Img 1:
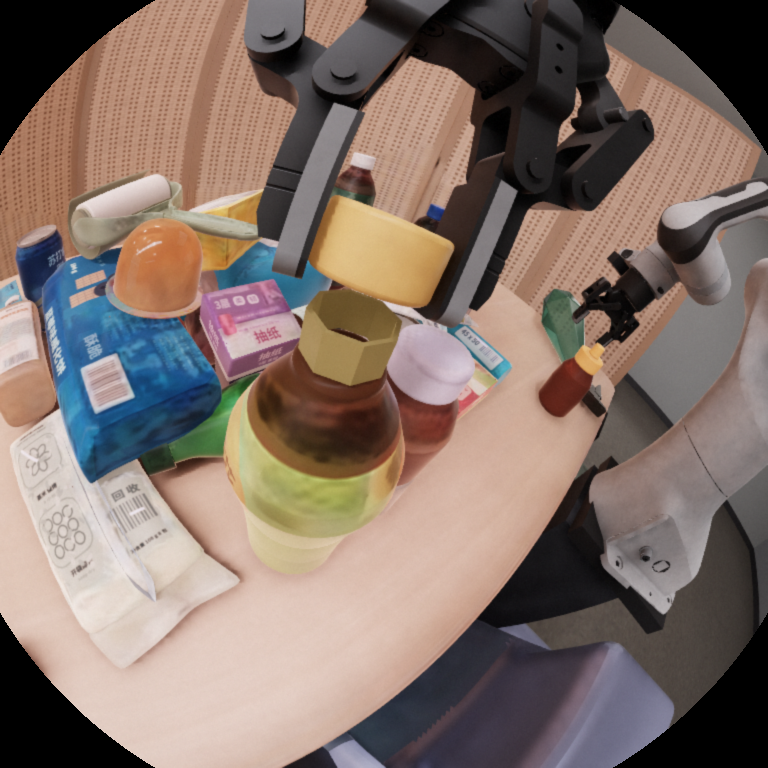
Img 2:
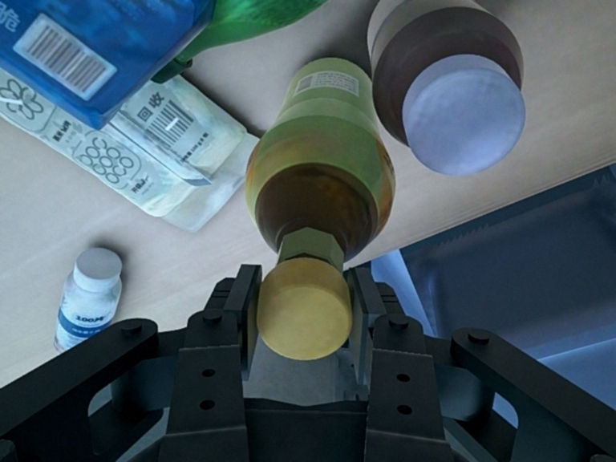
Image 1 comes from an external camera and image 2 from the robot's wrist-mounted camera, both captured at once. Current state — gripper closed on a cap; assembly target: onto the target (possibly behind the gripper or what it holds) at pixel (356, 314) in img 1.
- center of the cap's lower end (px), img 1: (367, 279)
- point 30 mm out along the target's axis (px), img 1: (395, 201)
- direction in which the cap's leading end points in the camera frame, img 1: [-0.39, 0.79, 0.48]
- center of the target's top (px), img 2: (307, 276)
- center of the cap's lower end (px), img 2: (304, 295)
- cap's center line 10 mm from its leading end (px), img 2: (304, 312)
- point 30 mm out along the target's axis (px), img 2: (297, 341)
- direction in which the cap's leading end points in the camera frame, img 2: [-0.01, -0.43, 0.90]
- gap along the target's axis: 10.0 mm
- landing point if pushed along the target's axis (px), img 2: (307, 275)
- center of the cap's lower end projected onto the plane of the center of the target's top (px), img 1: (356, 313)
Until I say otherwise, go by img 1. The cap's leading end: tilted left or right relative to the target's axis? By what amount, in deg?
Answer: 4° left
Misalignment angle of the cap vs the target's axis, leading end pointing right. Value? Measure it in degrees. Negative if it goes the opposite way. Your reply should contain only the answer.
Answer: -4
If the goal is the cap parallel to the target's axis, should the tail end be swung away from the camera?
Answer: no
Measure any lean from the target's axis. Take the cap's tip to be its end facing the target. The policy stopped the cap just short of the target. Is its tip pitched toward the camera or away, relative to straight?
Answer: Its tip is pitched toward the camera.
